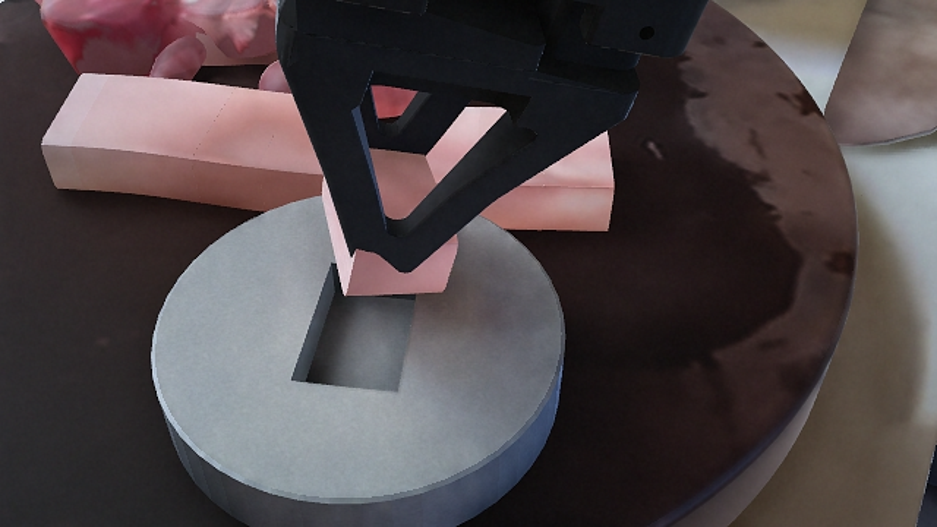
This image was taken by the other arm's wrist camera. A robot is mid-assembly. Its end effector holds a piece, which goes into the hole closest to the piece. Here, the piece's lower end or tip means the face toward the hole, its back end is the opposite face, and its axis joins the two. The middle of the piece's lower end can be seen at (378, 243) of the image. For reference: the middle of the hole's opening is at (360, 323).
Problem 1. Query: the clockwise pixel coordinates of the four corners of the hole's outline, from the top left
(327, 262), (423, 271), (397, 392), (290, 381)

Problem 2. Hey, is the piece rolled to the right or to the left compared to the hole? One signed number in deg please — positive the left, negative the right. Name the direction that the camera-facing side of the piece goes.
-23

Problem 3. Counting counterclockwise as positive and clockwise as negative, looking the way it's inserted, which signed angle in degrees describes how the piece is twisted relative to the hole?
23°

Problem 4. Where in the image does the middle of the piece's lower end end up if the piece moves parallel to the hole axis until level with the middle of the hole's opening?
(379, 264)

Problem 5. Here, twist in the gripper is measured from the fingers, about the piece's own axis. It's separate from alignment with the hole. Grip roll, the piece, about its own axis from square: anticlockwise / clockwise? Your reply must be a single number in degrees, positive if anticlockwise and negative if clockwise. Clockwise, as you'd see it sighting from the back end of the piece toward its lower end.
9

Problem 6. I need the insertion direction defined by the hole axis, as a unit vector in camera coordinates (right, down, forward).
[-0.01, 0.71, 0.71]

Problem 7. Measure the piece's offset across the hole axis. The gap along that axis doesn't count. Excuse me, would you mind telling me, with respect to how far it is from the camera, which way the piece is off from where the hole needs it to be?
Too far from the camera

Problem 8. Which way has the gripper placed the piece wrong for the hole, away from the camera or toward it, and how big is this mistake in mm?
Away from the camera, 20.2 mm.

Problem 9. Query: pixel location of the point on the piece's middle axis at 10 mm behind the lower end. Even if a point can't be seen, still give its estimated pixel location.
(384, 215)

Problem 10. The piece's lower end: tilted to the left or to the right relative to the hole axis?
left

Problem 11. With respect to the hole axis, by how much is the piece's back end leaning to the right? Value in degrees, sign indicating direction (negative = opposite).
13

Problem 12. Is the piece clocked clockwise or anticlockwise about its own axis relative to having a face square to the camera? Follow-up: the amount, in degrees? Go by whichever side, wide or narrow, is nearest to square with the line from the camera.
22 deg anticlockwise

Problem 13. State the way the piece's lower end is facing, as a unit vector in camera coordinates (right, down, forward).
[-0.24, 0.70, 0.68]
